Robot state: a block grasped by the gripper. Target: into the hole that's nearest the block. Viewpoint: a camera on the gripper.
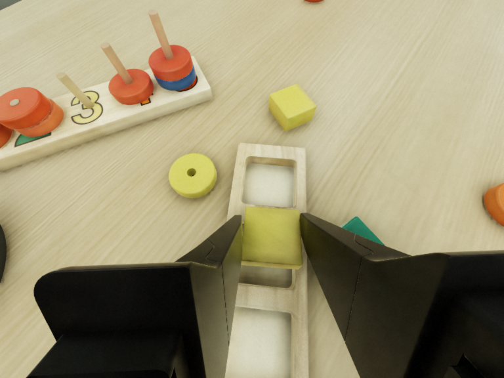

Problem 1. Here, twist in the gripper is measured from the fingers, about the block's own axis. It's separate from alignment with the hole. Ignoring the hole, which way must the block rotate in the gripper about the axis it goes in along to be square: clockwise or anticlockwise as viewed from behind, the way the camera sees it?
anticlockwise
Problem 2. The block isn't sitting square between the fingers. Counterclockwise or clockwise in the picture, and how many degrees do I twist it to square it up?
Counterclockwise, 6°
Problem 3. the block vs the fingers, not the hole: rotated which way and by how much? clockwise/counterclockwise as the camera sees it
clockwise, 6°
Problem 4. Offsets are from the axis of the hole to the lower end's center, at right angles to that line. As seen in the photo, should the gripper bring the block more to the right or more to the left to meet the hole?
It should bring it more to the left.
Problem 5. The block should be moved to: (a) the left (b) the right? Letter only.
a
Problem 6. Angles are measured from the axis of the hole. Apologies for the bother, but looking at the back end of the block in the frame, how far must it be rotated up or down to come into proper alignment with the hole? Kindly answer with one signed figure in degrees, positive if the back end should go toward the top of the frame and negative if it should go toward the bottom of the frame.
-11°
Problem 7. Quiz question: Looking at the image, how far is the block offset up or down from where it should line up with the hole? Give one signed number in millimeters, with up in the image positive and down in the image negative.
+6.1 mm
